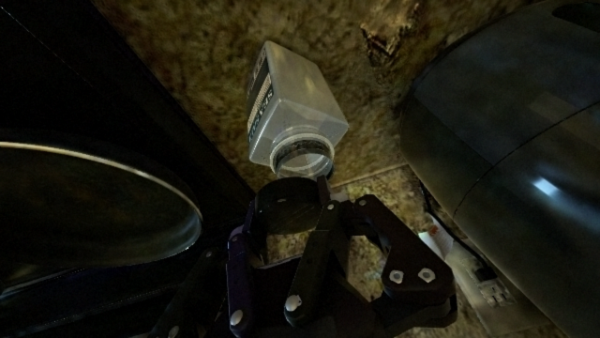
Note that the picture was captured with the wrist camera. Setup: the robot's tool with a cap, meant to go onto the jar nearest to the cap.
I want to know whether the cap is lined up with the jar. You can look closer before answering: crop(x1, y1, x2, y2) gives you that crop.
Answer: crop(190, 50, 360, 220)
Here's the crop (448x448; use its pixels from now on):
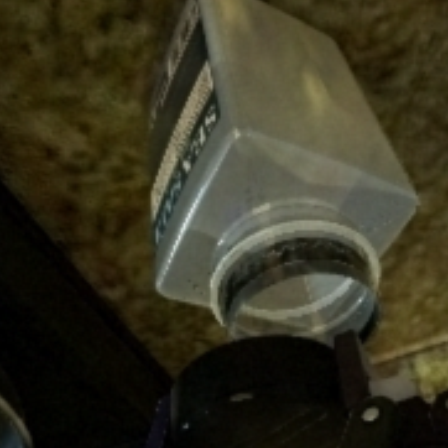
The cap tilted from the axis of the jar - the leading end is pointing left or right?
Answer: Right
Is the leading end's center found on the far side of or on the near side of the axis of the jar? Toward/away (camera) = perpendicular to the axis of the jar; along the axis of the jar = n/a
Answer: Far side
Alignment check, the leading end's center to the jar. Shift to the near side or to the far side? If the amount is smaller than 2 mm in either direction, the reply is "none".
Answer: Near side
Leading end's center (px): (262, 390)
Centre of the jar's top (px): (306, 327)
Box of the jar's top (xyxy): [226, 269, 384, 374]
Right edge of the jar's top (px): (384, 310)
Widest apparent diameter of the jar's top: 161 px
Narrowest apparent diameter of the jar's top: 100 px
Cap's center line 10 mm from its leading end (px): (266, 418)
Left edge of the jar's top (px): (227, 345)
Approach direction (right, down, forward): [-0.18, -0.74, 0.64]
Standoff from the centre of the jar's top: 12 mm
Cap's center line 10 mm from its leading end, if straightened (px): (267, 418)
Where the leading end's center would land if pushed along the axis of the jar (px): (257, 359)
